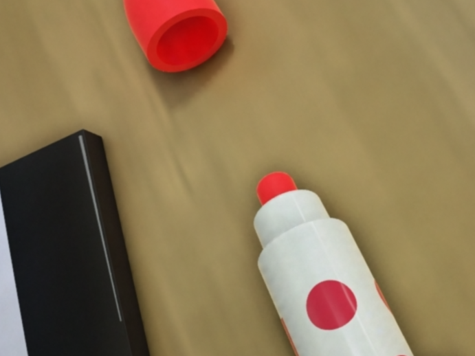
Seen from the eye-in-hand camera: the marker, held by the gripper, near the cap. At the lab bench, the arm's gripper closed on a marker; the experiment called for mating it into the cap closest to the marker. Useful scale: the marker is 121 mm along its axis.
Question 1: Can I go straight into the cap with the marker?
No. Tilt the marker's back end 5° to the right and 7° away from the viewer, pivoting on its leading end. Then slide it straight in.
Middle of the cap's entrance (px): (188, 41)
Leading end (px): (271, 179)
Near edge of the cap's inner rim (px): (176, 22)
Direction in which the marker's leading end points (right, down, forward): [-0.40, -0.78, 0.47]
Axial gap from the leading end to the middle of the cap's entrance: 36 mm
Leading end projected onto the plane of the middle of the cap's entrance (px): (187, 40)
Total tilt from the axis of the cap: 8°
